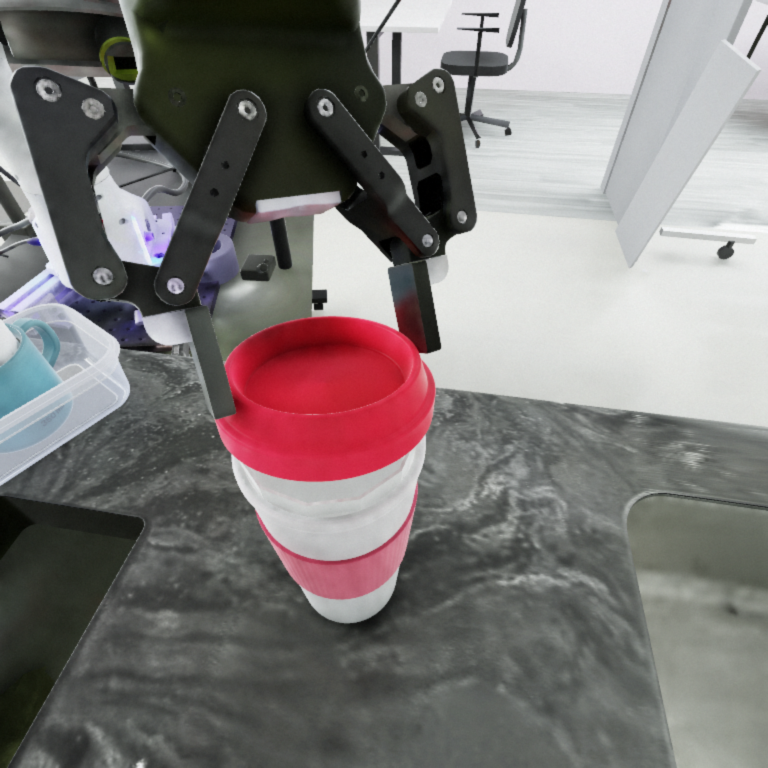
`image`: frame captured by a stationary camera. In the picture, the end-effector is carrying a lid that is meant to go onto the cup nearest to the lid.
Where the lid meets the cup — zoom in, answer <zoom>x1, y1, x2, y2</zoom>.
<zoom>90, 290, 470, 670</zoom>
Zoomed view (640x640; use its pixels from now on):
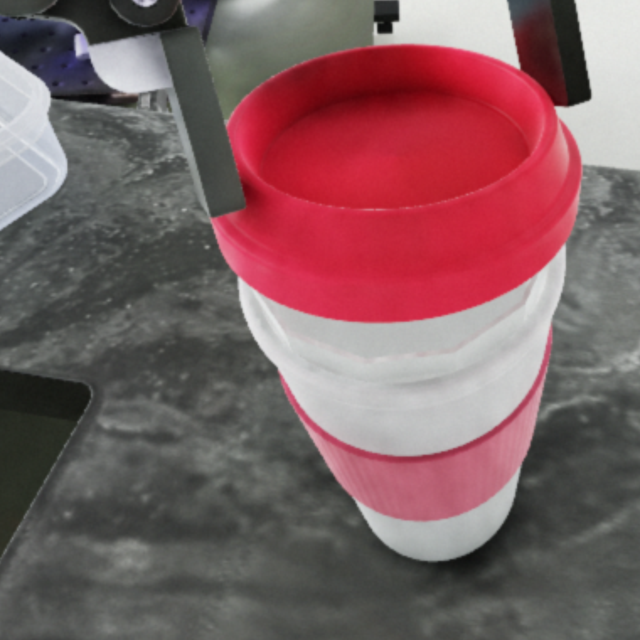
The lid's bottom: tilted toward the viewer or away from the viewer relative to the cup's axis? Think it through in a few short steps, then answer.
Bottom at (400, 192)
20 mm back along its center line: (394, 125)
If it were straight, that would be at (392, 136)
The difference has a component of 11.5 px away from the viewer
At about 2.9 px/mm, that's 11.5 / 2.9 = 4.0 mm
Its tail end leans asin(4.0 / 20) = 12° that way, so its bottom points toward the viewer
Answer: toward
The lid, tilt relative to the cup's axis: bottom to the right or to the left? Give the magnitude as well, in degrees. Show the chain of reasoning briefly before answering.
Bottom at (400, 192)
20 mm back along its center line: (394, 125)
If it were straight, that would be at (392, 136)
The difference has a component of 4.0 px to the right
At about 4.24 px/mm, that's 4.0 / 4.24 = 0.9 mm
Its tail end leans asin(0.9 / 20) = 3° that way, so its bottom points to the left
Answer: left, 3°
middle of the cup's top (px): (400, 226)
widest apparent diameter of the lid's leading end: 363 px
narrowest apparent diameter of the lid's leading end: 218 px
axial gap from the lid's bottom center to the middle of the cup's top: 14.5 mm
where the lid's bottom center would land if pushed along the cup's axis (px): (405, 228)
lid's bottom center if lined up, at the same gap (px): (395, 190)
